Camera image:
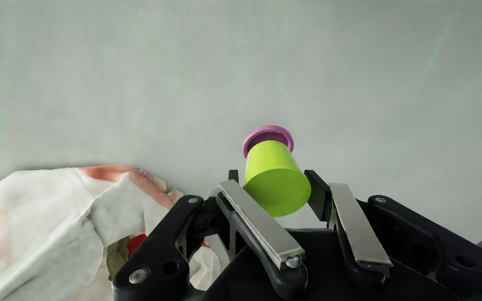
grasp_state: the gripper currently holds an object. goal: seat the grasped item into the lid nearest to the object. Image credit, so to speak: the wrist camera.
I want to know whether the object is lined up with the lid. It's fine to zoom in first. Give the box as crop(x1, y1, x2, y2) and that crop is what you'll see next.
crop(210, 70, 350, 210)
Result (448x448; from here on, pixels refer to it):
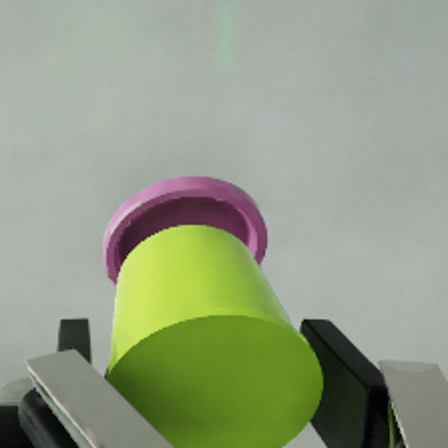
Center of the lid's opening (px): [184, 252]
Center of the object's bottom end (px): [186, 280]
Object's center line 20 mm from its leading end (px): [199, 324]
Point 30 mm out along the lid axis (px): [198, 319]
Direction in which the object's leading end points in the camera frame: [-0.04, -0.51, 0.86]
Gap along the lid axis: 23.7 mm
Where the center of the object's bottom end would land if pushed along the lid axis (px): [176, 229]
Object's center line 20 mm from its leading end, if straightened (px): [196, 331]

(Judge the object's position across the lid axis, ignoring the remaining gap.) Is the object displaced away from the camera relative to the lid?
No

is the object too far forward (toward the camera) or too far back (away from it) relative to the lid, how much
too far forward, 9.3 mm

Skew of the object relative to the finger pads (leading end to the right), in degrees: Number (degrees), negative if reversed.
0

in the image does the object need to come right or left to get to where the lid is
right

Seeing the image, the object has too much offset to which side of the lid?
The left

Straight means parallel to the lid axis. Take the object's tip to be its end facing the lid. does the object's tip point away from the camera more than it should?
yes

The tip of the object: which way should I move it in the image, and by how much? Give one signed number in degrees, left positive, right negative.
-3°

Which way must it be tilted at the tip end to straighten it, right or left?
right
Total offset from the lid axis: 9.4 mm
